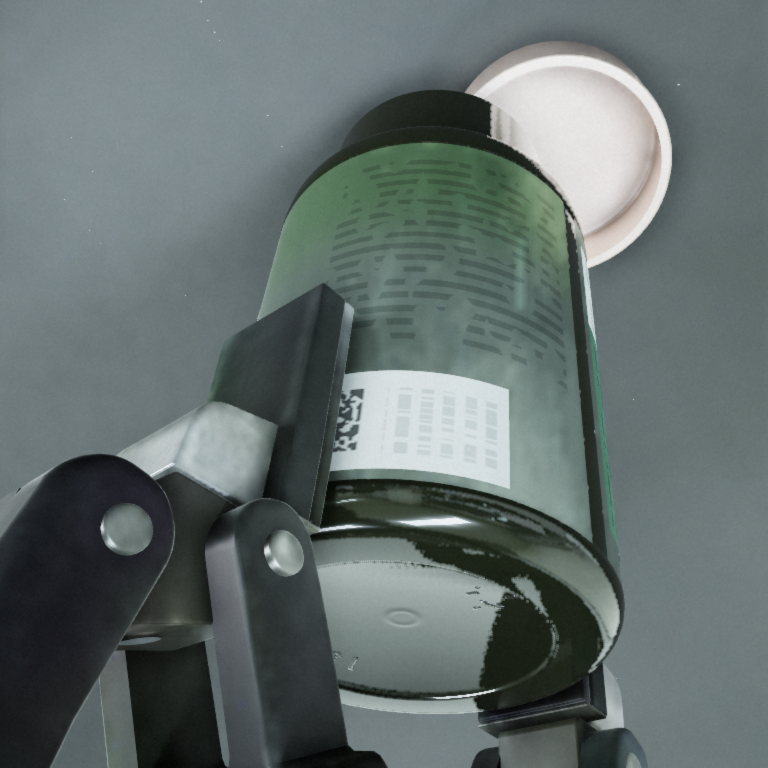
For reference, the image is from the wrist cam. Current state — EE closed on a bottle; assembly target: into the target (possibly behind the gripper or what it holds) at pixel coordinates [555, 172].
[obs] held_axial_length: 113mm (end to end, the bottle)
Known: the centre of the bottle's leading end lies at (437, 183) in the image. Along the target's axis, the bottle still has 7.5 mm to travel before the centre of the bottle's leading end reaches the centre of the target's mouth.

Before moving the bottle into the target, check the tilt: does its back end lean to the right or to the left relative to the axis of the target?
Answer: Left

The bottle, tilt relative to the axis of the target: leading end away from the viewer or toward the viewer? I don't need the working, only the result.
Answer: Toward
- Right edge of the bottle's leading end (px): (541, 176)
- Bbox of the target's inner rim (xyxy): [452, 65, 661, 265]
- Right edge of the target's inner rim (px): (662, 163)
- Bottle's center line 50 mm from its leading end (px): (425, 334)
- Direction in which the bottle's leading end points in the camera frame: [0.09, -0.74, 0.66]
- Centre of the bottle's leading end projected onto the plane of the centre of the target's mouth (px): (438, 172)
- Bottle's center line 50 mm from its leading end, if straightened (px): (426, 280)
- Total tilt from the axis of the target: 14°
